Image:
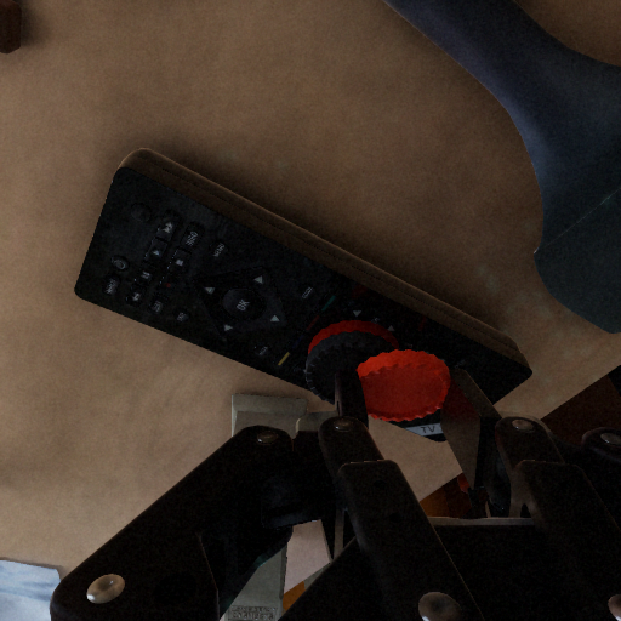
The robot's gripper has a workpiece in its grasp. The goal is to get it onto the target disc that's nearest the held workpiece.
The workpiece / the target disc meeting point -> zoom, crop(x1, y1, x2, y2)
crop(260, 220, 560, 520)
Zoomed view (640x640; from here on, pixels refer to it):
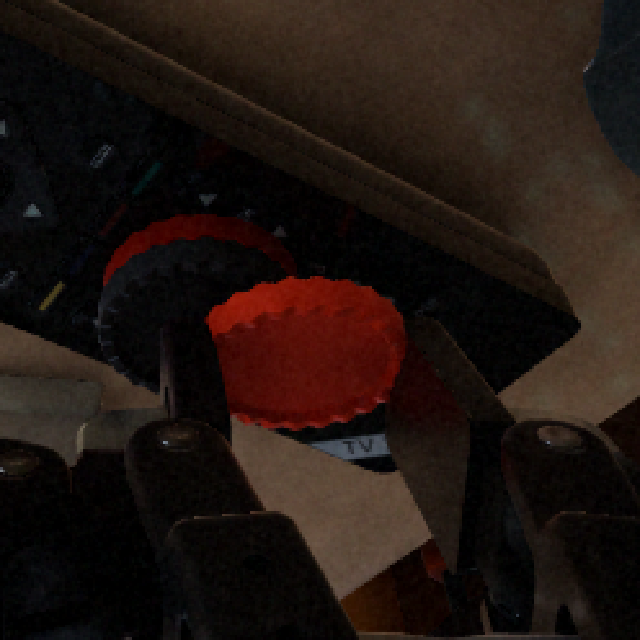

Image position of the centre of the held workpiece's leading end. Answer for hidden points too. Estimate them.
(297, 340)

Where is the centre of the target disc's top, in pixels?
(199, 336)

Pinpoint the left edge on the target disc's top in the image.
(98, 346)

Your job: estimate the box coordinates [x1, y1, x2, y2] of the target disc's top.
[98, 263, 302, 401]

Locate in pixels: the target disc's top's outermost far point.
(209, 401)

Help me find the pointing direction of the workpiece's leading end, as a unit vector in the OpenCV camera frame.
[0.00, -0.73, 0.69]

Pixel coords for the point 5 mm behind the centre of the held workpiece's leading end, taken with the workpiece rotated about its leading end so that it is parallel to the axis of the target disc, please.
(301, 364)

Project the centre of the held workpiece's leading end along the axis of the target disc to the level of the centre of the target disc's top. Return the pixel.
(294, 323)

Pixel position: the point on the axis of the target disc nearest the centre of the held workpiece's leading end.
(200, 353)

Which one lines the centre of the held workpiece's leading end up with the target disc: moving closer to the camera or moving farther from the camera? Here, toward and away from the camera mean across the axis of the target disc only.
farther

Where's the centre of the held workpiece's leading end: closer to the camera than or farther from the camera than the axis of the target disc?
closer

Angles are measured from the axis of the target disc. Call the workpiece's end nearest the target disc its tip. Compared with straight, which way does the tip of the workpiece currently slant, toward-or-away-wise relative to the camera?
Toward the camera

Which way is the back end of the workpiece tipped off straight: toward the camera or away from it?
The back end is tipped away from the camera.
